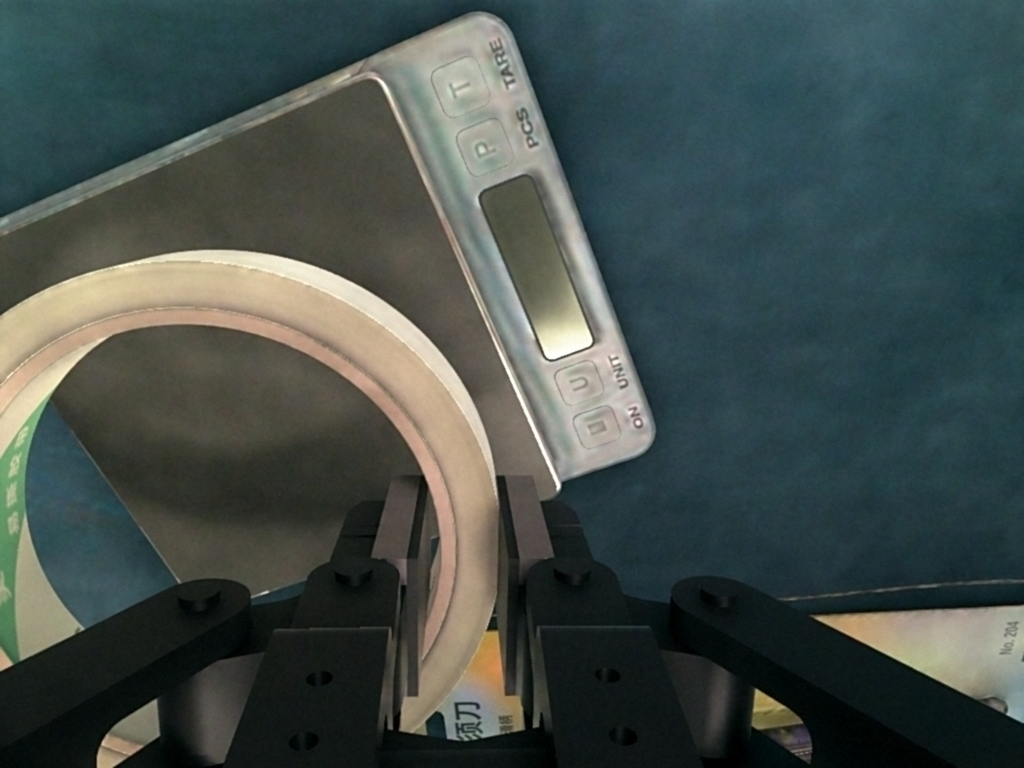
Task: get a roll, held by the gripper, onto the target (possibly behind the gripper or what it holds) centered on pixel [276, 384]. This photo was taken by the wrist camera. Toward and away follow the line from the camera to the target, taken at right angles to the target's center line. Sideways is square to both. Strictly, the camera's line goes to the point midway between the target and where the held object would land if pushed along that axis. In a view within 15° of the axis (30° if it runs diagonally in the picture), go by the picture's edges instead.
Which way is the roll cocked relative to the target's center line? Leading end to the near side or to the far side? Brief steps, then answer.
Leading end at [236, 508]
10 mm back along its center line: [221, 529]
If it were straight, that would be at [219, 540]
The difference has a component of 9.6 px to the near side
At about 4.5 px/mm, that's 9.6 / 4.5 = 2.1 mm
Its tail end leans asin(2.1 / 10) = 12° that way, so its leading end points to the far side
So: far side
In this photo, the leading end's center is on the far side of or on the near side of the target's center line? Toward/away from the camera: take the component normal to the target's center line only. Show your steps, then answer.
Leading end at [236, 508], target at [276, 384]
Gap along the axis ≈ 32.0 mm
Pushed straight on, it lands at [279, 427]
Its miss has a component of 36.8 px to the far side
Scale that way ≈ 3.91 px/mm
Offset = 36.8 / 3.91 = 9.4 mm
So: far side
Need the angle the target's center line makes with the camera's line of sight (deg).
30°
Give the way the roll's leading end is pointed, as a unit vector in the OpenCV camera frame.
[-0.06, -0.23, 0.97]
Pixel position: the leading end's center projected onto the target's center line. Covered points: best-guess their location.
[231, 459]
